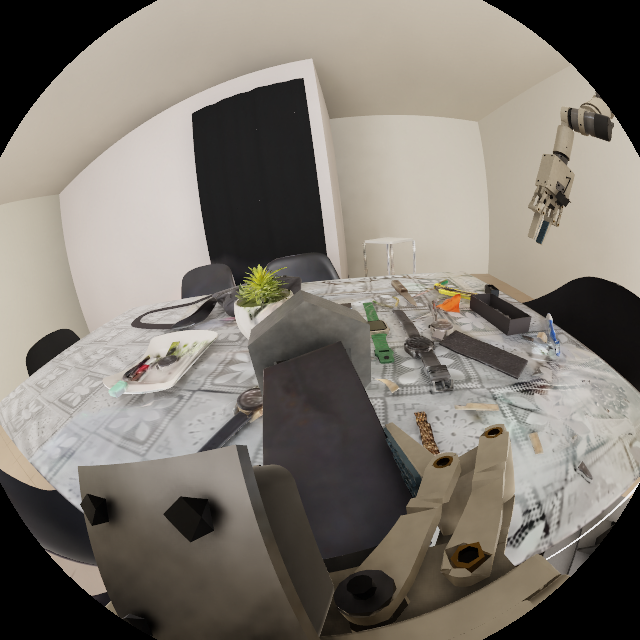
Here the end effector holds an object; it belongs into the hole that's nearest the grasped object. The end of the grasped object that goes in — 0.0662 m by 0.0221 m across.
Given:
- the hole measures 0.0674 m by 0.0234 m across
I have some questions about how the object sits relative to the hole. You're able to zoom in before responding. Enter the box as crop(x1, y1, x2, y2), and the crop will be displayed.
crop(120, 250, 490, 620)
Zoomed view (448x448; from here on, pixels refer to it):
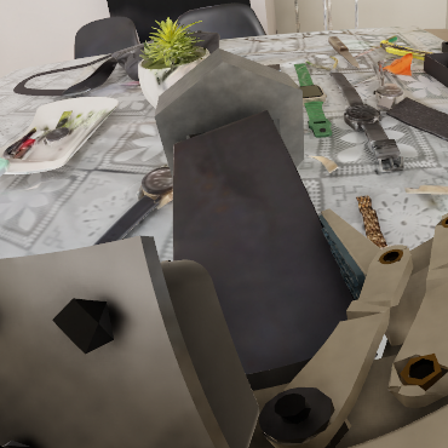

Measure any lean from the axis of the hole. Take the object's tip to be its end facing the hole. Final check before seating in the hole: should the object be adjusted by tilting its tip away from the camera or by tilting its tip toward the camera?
It should be adjusted by tilting its tip 5° away from the camera.

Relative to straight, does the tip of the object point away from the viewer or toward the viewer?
toward

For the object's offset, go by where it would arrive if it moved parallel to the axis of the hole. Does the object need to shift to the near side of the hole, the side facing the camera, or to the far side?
far

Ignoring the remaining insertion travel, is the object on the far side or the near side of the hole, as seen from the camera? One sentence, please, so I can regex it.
It is on the near side.

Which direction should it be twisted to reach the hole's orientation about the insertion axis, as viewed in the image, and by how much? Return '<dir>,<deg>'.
clockwise,13

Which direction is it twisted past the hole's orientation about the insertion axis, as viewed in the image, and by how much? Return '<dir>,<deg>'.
counterclockwise,13

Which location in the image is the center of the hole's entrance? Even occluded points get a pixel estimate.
[235, 141]

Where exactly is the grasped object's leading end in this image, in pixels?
[225, 139]

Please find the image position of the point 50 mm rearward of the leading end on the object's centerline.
[236, 194]

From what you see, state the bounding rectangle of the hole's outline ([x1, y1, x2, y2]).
[185, 118, 281, 162]

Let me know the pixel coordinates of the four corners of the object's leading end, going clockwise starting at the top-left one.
[173, 143], [267, 109], [275, 134], [187, 166]

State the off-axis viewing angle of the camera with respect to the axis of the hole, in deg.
33°

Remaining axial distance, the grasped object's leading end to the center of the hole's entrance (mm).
12.5 mm

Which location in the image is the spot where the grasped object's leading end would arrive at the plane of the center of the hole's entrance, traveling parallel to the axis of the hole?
[223, 130]

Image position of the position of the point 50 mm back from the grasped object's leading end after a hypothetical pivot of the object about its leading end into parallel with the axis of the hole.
[236, 188]
